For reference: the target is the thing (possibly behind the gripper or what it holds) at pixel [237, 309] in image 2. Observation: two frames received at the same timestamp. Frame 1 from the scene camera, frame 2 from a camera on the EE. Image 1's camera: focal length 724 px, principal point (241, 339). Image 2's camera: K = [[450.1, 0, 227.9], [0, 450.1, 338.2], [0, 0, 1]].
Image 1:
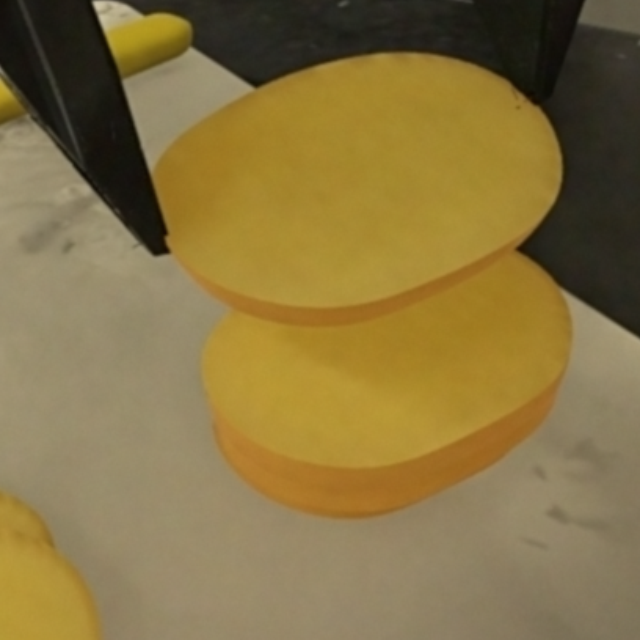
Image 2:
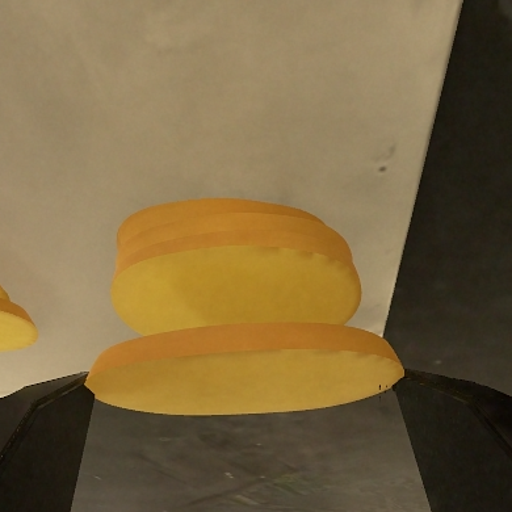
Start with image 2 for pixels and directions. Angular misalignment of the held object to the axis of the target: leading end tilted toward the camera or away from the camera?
toward
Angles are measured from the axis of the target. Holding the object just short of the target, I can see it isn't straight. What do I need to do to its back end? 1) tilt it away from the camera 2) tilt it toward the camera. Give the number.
2
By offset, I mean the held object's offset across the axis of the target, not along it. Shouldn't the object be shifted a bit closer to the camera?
No
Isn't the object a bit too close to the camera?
Yes
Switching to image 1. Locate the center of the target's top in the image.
(390, 338)
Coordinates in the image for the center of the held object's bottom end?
(355, 190)
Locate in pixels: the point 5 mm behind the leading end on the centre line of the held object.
(358, 169)
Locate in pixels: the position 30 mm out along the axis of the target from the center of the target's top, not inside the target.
(399, 214)
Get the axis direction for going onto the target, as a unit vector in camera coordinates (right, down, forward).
[0.11, 0.66, 0.75]
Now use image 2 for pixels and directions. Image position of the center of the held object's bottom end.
(243, 366)
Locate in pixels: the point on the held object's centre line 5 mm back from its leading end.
(244, 386)
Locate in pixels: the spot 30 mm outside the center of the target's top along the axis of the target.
(242, 403)
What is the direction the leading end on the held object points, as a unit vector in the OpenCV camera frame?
[-0.04, -0.93, 0.38]
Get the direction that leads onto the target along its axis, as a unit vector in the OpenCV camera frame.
[-0.03, -0.85, 0.53]
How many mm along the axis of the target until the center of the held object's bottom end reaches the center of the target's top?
26.2 mm
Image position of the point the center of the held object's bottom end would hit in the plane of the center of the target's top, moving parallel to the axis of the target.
(238, 280)
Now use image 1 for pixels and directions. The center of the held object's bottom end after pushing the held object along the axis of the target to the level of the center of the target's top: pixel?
(353, 295)
